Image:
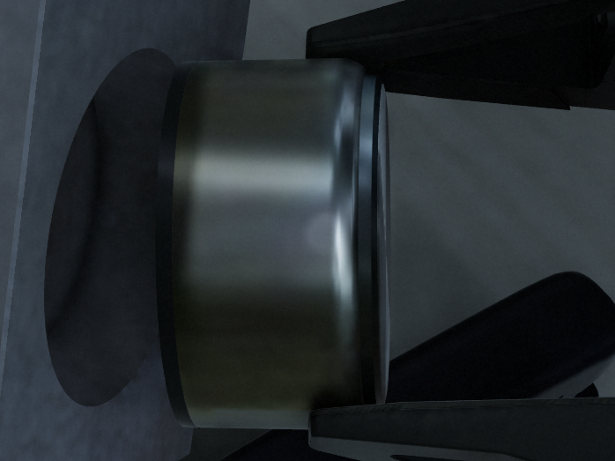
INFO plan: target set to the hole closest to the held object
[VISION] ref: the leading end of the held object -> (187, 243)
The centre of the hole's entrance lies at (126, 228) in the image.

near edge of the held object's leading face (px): (155, 230)
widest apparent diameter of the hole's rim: 363 px
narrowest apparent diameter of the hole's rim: 136 px
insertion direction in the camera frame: [-0.92, -0.17, 0.35]
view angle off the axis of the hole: 68°
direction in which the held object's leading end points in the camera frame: [-0.99, 0.00, 0.17]
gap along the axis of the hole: 13.5 mm
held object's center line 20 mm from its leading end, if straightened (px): (284, 262)
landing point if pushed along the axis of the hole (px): (124, 231)

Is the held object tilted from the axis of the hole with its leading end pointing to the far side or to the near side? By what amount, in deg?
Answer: near side, 11°

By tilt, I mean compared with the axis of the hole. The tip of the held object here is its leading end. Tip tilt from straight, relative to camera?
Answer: 11° toward the camera.

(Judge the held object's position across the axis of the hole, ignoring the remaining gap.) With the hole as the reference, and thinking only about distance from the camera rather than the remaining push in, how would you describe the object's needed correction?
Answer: Further from the camera

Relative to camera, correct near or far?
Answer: Far

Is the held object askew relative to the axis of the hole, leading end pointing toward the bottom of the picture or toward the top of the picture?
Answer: down

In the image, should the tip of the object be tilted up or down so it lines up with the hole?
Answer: up

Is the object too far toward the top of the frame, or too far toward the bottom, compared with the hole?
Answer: Too far toward the bottom
